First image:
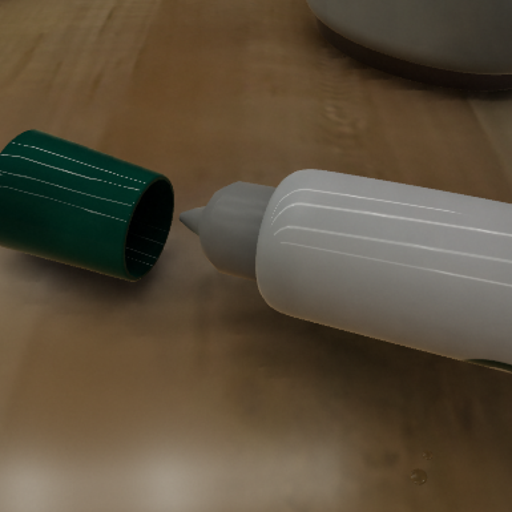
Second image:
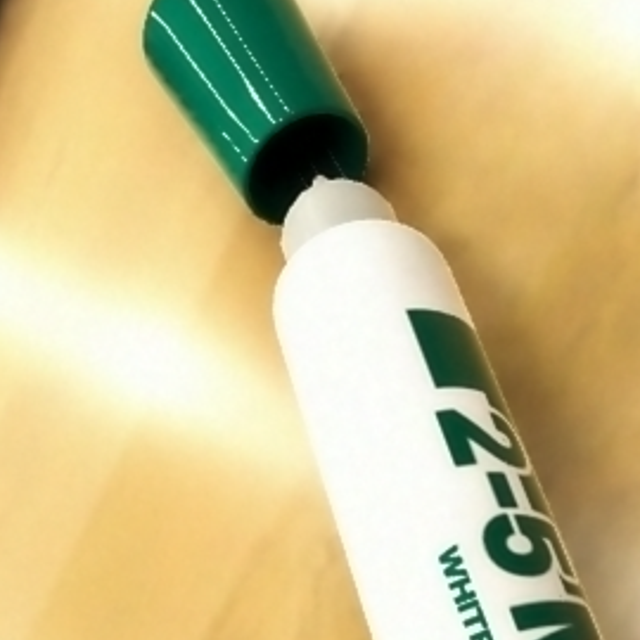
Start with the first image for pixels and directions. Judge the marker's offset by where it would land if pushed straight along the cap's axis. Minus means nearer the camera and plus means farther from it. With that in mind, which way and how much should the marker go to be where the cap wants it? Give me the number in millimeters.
+0.8 mm
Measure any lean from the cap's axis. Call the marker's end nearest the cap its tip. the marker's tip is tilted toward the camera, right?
no
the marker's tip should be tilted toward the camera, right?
yes
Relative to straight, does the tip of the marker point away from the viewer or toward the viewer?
away
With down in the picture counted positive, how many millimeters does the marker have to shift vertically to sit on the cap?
2.7 mm
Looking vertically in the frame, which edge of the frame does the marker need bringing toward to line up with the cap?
The bottom edge
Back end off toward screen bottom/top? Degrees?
Toward screen top, 4°
